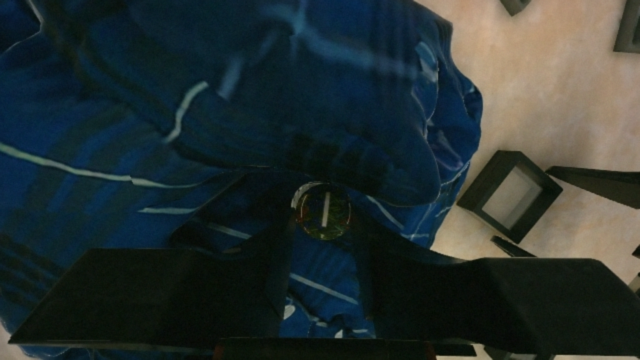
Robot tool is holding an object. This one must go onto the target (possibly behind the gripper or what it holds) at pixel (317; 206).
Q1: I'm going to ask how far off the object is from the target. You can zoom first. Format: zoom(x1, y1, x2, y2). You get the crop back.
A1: zoom(230, 140, 350, 260)
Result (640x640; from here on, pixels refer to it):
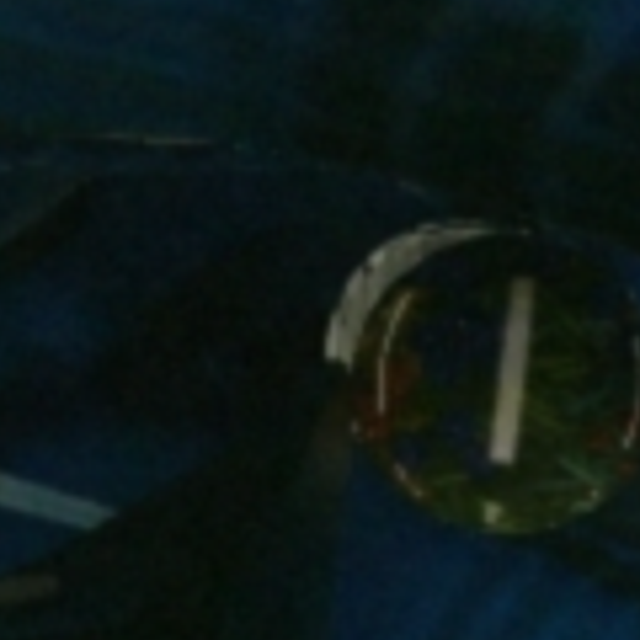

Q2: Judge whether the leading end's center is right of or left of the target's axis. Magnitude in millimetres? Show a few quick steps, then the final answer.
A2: Leading end at [507, 383], target at [464, 355]
Gap along the axis ≈ 12.7 mm
Pushed straight on, it lands at [495, 354]
Its miss has a component of 29.9 px right
Scale that way ≈ 6.6 px/mm
Offset = 29.9 / 6.6 = 4.5 mm
Answer: 4.5 mm right

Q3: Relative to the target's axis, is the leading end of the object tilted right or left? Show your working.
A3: Leading end at [507, 383]
10 mm back along its center line: [507, 410]
If it were straight, that would be at [517, 410]
The difference has a component of 9.7 px left
At about 7.65 px/mm, that's 9.7 / 7.65 = 1.3 mm
Its rear end leans asin(1.3 / 10) = 7° that way, so its leading end points right
Answer: right

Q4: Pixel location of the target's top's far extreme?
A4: [505, 476]

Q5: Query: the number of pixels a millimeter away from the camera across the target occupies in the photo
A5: 6.3

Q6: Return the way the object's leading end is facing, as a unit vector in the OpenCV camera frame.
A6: [0.02, -0.20, 0.98]

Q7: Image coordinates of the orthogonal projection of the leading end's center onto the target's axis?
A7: [473, 385]
